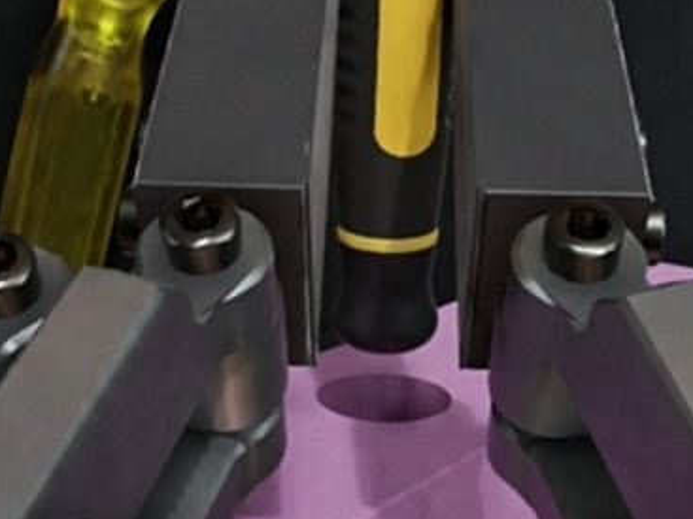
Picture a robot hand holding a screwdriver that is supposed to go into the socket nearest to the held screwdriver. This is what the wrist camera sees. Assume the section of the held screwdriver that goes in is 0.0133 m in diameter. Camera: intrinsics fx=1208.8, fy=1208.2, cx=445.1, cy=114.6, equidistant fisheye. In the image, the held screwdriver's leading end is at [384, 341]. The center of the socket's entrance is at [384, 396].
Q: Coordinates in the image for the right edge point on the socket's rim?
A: [452, 399]
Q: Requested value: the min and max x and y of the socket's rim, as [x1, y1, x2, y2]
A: [315, 373, 451, 422]
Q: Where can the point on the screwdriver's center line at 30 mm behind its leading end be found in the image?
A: [391, 100]
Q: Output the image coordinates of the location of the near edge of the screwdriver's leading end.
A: [383, 361]
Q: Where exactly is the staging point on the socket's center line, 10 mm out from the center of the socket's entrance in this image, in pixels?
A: [387, 325]
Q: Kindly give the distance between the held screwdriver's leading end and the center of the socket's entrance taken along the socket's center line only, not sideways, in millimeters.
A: 11 mm
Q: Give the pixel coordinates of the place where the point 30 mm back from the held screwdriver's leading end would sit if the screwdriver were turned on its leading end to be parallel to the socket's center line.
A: [395, 97]
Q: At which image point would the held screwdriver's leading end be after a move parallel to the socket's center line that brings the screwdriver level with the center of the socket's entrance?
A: [380, 424]
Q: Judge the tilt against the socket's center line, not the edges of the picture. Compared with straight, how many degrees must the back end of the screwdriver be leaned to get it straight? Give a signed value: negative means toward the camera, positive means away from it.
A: +5°
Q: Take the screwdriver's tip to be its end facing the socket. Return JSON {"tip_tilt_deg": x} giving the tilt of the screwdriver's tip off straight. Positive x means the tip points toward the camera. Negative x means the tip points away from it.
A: {"tip_tilt_deg": -5}
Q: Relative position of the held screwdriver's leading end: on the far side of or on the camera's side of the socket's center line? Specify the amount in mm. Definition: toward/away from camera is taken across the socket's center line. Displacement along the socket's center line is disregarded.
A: Camera's side, 10 mm
